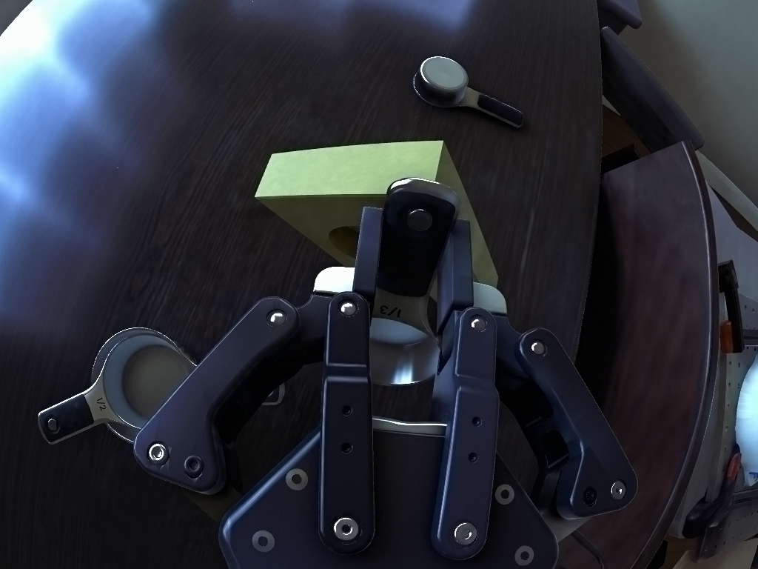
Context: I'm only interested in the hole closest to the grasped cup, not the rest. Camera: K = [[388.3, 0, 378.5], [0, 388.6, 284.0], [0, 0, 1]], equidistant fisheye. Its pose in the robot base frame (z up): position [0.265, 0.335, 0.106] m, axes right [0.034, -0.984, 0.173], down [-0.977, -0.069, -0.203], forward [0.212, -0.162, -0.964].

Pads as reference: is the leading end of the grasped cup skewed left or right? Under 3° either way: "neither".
Right

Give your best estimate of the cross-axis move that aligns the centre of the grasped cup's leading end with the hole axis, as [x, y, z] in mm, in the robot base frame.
[2.6, 12.2, -2.0]

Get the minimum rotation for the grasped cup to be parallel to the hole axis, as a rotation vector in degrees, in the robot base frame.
[-6, -27, 2]

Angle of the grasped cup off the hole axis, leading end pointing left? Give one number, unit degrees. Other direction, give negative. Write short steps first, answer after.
Leading end at (390, 313)
20 mm back along its center line: (384, 343)
If it were straight, that would be at (381, 348)
The difference has a component of 1.0 px right
At about 1.91 px/mm, that's 1.0 / 1.91 = 0.5 mm
Its tail end leans asin(0.5 / 20) = 1° that way, so its leading end points left
So: +1

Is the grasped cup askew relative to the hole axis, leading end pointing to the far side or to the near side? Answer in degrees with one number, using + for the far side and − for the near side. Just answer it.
+28

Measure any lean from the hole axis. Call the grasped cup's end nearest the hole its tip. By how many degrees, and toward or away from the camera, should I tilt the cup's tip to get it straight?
28 degrees, toward the camera.
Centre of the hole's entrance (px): (382, 250)
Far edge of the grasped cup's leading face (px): (382, 341)
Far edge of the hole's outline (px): (379, 266)
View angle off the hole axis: 71°
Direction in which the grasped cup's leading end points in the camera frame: [0.17, -0.73, 0.67]
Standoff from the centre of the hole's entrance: 33.6 mm
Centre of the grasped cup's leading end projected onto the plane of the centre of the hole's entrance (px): (403, 256)
